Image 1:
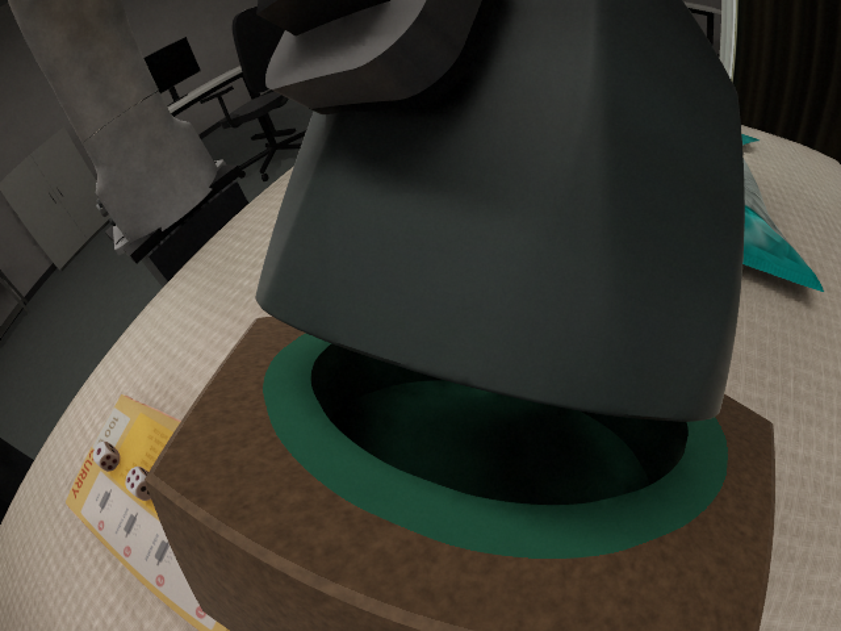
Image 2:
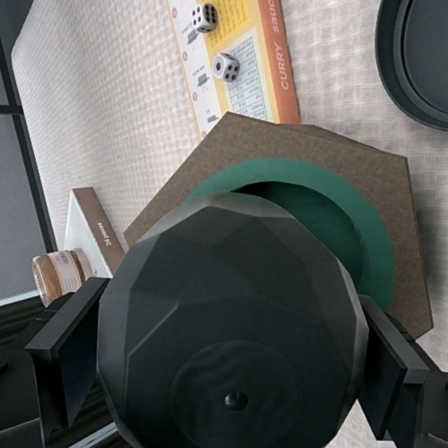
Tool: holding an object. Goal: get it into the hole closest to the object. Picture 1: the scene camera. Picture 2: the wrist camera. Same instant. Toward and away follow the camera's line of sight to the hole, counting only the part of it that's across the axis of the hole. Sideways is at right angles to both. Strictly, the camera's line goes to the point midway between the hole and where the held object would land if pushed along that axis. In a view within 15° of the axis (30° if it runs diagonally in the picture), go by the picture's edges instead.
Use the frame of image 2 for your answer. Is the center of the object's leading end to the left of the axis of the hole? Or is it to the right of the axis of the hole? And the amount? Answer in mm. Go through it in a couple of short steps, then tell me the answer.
Leading end at (229, 288), hole at (271, 278)
Gap along the axis ≈ 11.0 mm
Pushed straight in, it lands at (235, 279)
Its miss has a component of 32.3 px left
Scale that way ≈ 2.38 px/mm
Offset = 32.3 / 2.38 = 13.6 mm
Answer: Left, 13.6 mm
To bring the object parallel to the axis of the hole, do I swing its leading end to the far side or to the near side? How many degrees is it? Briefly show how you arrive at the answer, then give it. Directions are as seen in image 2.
Leading end at (229, 288)
50 mm back along its center line: (234, 357)
If it were straight, that would be at (186, 358)
The difference has a component of 17.5 px to the near side
At about 3.49 px/mm, that's 17.5 / 3.49 = 5.0 mm
Its back end leans asin(5.0 / 50) = 6° that way, so its leading end points to the far side
Answer: Near side, 6°
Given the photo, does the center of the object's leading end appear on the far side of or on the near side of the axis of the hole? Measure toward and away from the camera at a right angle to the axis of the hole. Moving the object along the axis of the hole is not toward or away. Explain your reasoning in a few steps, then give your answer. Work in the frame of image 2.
Image 2: leading end at (229, 288), hole at (271, 278)
Image 1: leading end at (490, 343), hole at (506, 374)
Let g be the gap along the axis, d the offset away from image 2's camera, and s the offset to the right in image 2
s ≈ -13.6 mm
In image 2 it looks 8.3 mm out along the axis: 0.33 g + 0.93 d + 0.14 s = 8.3
In image 1 it looks 4.6 mm out along the axis: 0.93 g - 0.25 d + 0.28 s = 4.6
Solving: g = 10.9 mm, d = 7.1 mm
Answer: Far side
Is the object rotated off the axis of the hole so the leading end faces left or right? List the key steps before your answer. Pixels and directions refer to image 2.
Leading end at (229, 288)
50 mm back along its center line: (234, 357)
If it were straight, that would be at (186, 358)
The difference has a component of 43.0 px right
At about 4.08 px/mm, that's 43.0 / 4.08 = 10.5 mm
Its back end leans asin(10.5 / 50) = 12° that way, so its leading end points left
Answer: Left
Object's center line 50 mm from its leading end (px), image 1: (541, 78)
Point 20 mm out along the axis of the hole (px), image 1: (522, 280)
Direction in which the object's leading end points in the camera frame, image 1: [-0.22, 0.97, 0.06]
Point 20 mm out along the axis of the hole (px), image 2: (265, 296)
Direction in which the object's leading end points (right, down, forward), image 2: [-0.06, -0.25, 0.97]
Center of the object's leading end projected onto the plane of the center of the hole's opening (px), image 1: (479, 402)
